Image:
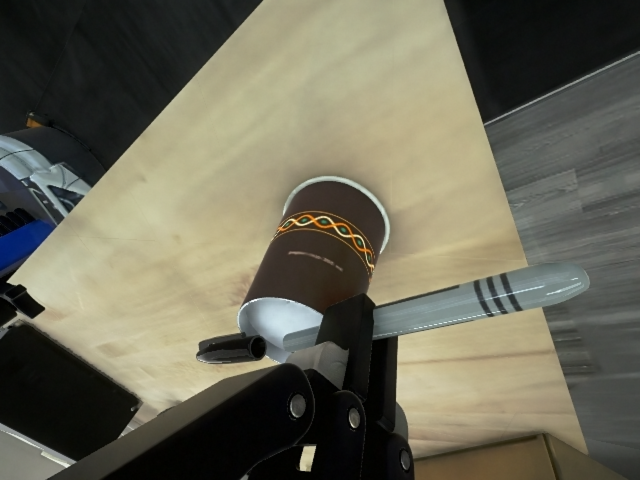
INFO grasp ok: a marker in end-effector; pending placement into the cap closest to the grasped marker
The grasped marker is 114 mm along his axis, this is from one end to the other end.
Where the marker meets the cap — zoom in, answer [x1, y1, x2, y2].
[230, 300, 340, 410]
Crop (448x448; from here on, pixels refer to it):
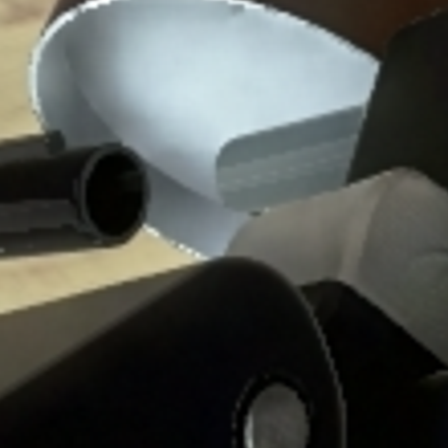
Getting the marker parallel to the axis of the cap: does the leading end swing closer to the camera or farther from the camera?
Closer
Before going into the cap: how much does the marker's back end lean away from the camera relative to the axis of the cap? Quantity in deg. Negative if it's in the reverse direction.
-10
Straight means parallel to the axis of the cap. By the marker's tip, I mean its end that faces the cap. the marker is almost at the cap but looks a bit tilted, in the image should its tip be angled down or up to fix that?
its tip should be angled up.
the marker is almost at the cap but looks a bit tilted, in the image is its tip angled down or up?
its tip is angled down.
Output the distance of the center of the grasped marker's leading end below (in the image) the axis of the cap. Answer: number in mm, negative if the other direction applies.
0
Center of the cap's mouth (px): [115, 193]
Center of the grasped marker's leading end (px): [243, 174]
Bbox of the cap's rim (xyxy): [85, 152, 144, 236]
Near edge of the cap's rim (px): [85, 197]
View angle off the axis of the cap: 44°
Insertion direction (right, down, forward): [-0.82, 0.30, 0.48]
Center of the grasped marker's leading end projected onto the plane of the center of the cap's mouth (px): [128, 190]
